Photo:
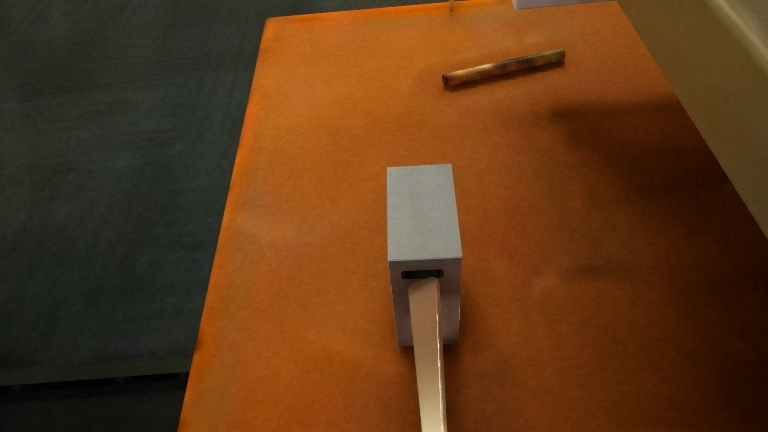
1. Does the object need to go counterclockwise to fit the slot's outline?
No

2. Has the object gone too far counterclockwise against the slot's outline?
Yes

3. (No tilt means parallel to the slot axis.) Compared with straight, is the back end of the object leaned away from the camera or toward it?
Toward the camera
